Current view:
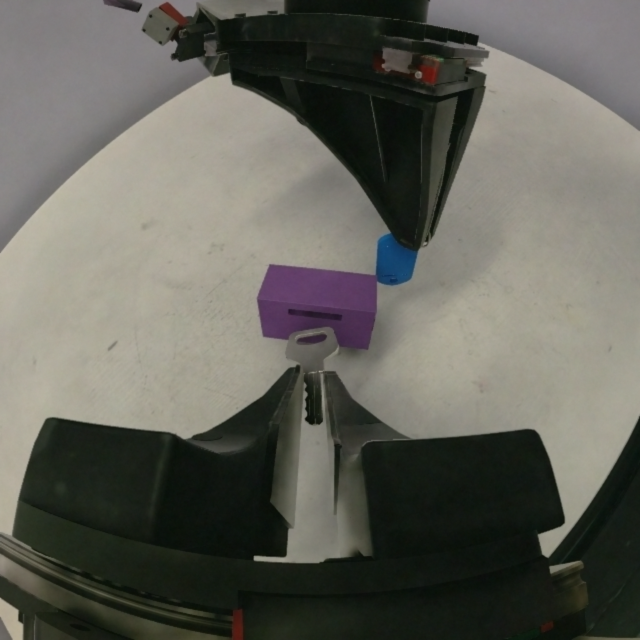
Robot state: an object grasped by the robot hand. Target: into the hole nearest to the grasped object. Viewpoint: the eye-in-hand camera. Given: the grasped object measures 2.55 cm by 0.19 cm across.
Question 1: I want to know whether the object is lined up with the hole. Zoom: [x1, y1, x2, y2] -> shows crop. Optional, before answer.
[220, 270, 400, 450]
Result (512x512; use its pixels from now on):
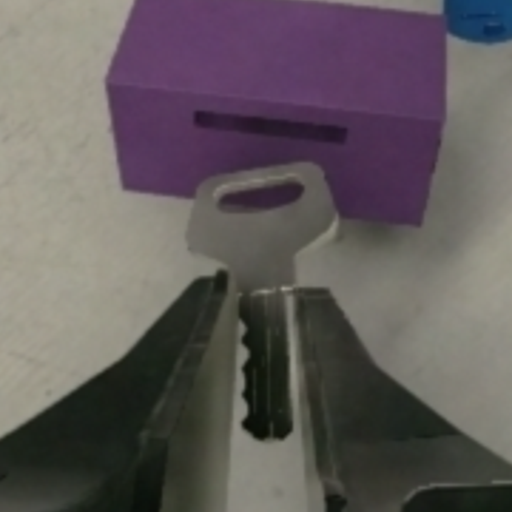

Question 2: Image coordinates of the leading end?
[259, 171]

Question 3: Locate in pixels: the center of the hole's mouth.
[270, 127]

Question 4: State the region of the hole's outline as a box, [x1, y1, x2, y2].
[193, 109, 348, 144]

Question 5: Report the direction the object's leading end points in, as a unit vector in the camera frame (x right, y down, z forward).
[-0.03, -0.74, 0.68]

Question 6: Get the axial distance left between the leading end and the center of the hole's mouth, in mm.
12 mm

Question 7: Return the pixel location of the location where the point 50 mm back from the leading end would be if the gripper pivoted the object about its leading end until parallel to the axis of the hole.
[208, 439]

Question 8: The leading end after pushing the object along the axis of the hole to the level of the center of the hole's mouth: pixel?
[269, 119]

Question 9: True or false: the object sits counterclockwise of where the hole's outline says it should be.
True.

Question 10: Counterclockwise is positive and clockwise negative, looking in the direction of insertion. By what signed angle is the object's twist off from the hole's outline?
+13°

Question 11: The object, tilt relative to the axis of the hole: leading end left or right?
Left

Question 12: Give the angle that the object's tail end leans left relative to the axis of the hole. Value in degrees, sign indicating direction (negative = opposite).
-9

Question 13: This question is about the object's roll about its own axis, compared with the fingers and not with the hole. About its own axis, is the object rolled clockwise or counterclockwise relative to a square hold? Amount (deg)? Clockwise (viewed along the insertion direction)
Counterclockwise, 10°

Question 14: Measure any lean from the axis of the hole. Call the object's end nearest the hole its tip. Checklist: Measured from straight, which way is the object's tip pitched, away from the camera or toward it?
The tip is pitched 2° away from the camera.
